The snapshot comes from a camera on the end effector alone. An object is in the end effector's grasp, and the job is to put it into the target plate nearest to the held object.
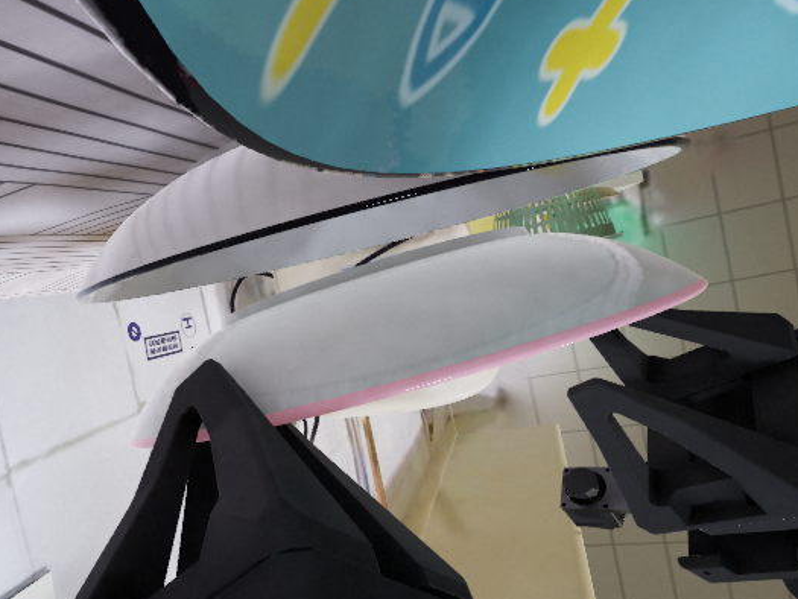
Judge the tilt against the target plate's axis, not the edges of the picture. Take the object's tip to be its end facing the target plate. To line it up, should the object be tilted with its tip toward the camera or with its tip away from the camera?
Tilt it 6° with its tip toward the camera.
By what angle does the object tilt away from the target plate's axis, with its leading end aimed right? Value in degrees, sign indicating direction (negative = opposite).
-4
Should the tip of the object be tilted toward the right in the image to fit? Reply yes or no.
yes
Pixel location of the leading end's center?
(367, 280)
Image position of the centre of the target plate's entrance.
(360, 238)
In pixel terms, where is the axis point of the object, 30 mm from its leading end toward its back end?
(390, 357)
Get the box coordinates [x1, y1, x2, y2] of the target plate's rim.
[86, 147, 678, 300]
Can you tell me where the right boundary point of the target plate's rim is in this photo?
(644, 167)
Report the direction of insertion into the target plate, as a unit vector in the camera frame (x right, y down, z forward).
[-0.23, -0.97, -0.07]
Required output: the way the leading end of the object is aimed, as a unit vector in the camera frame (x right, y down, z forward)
[-0.28, -0.96, 0.04]
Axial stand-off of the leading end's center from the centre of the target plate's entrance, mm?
15 mm
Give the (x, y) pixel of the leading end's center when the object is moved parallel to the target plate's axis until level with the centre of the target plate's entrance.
(358, 240)
